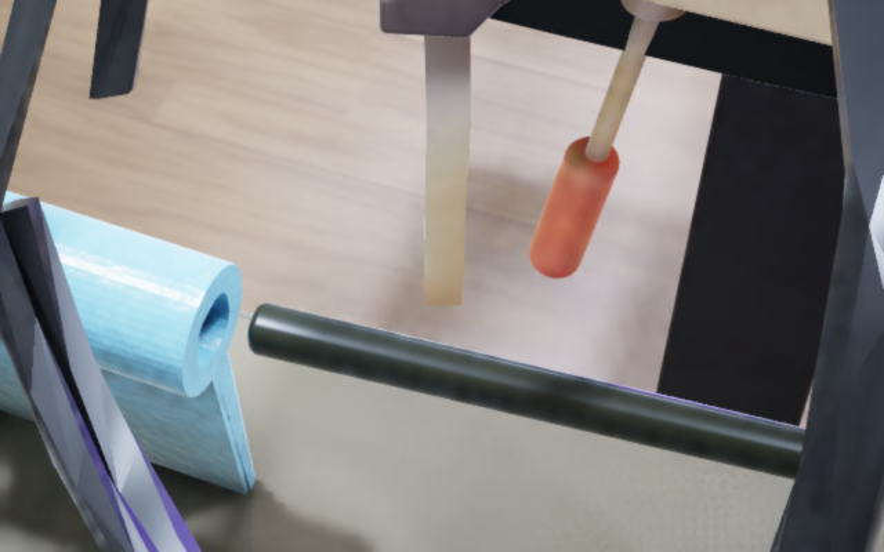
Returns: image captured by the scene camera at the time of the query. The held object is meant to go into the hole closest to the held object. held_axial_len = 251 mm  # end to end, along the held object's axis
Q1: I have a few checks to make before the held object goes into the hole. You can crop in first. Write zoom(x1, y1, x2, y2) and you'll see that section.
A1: zoom(120, 180, 390, 450)
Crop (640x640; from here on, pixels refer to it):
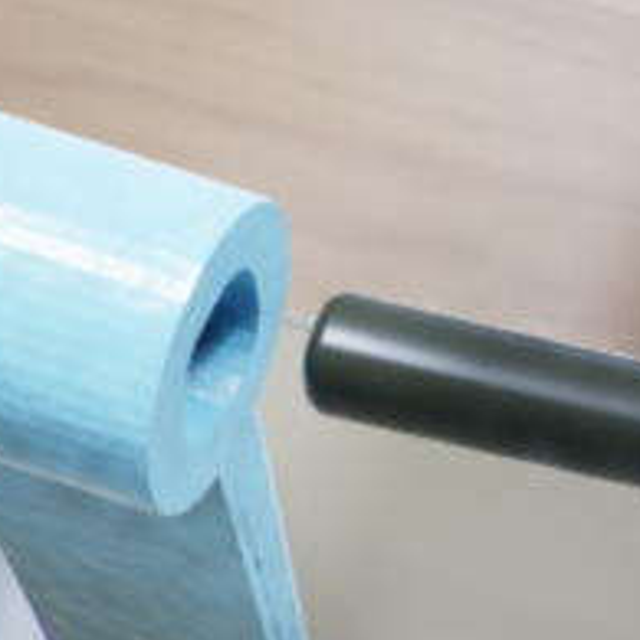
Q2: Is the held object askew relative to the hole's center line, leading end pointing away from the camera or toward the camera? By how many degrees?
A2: 3° toward
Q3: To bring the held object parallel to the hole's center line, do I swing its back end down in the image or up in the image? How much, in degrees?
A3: 5° down
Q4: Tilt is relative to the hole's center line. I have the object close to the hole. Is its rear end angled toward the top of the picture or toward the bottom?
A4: Top
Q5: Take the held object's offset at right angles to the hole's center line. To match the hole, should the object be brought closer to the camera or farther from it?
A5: Farther
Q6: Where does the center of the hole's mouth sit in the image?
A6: (220, 358)
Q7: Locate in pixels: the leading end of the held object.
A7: (313, 348)
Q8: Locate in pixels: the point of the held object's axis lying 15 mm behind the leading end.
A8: (528, 398)
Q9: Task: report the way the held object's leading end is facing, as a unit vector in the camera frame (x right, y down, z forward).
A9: [-0.97, -0.22, 0.14]
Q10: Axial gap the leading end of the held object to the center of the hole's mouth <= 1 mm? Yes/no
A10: No
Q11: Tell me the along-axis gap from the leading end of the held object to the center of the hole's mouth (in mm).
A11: 7.1
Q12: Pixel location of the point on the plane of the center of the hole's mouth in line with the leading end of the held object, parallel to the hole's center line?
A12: (216, 317)
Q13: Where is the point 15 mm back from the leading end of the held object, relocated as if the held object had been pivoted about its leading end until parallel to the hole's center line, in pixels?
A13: (520, 415)
